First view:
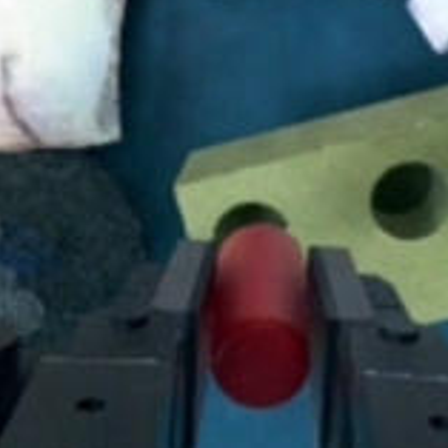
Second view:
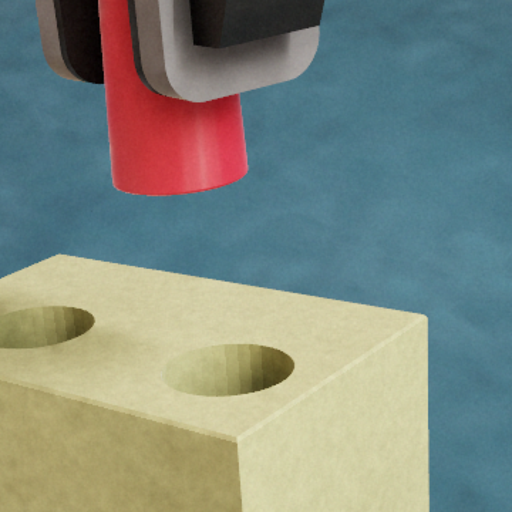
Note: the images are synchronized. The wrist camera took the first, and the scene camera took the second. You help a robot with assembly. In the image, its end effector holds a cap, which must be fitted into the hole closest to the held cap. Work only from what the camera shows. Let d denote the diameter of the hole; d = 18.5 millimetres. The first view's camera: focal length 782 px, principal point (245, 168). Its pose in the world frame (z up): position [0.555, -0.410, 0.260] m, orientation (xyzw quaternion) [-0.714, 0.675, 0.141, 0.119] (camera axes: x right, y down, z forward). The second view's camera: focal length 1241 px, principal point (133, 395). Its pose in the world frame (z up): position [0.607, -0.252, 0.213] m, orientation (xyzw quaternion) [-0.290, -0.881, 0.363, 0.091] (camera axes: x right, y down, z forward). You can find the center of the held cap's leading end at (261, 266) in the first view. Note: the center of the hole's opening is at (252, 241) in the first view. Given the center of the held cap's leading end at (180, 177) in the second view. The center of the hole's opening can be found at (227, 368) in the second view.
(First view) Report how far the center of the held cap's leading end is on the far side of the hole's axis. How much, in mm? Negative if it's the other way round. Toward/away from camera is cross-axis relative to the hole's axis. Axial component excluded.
-3.6
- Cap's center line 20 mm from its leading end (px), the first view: (260, 304)
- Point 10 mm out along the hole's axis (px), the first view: (251, 254)
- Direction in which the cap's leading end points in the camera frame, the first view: [0.02, -0.20, 0.98]
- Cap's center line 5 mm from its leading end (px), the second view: (176, 139)
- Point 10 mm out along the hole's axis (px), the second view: (222, 300)
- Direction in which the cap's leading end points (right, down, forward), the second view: [0.11, 0.91, 0.40]
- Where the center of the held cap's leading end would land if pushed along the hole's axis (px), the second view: (197, 372)
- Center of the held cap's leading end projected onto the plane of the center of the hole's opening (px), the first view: (261, 226)
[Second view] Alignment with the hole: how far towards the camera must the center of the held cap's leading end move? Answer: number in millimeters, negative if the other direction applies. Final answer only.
-0.3
